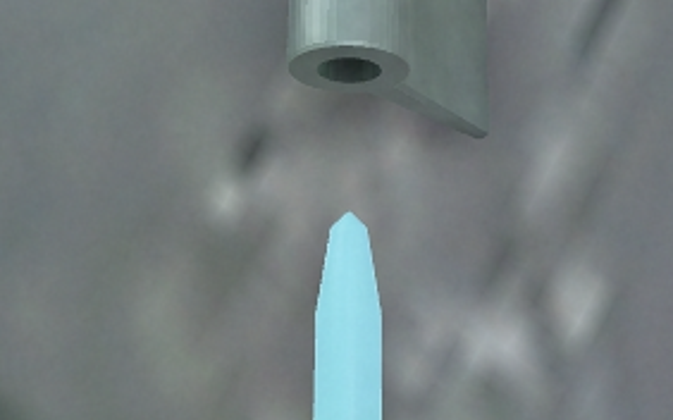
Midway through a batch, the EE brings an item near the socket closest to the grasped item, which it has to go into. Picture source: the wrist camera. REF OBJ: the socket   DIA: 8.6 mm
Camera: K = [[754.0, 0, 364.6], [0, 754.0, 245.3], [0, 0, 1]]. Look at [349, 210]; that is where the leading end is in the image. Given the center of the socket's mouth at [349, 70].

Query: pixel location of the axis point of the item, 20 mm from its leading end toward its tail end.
[347, 372]
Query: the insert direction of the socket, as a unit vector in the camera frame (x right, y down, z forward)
[0.01, -0.99, 0.16]
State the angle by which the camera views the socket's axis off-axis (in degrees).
68°
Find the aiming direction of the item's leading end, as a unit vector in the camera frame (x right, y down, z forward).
[0.01, -1.00, 0.07]
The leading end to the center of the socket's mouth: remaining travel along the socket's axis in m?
0.0198 m
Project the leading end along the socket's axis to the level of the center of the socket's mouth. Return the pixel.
[351, 60]
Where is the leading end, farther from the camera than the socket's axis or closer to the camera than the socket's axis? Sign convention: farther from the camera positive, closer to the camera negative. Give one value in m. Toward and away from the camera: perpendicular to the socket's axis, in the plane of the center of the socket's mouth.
-0.0036
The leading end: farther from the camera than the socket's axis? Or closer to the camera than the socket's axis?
Closer
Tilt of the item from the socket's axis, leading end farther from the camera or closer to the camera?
Closer
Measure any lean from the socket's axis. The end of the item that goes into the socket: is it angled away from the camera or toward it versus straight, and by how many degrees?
Toward the camera, 5°
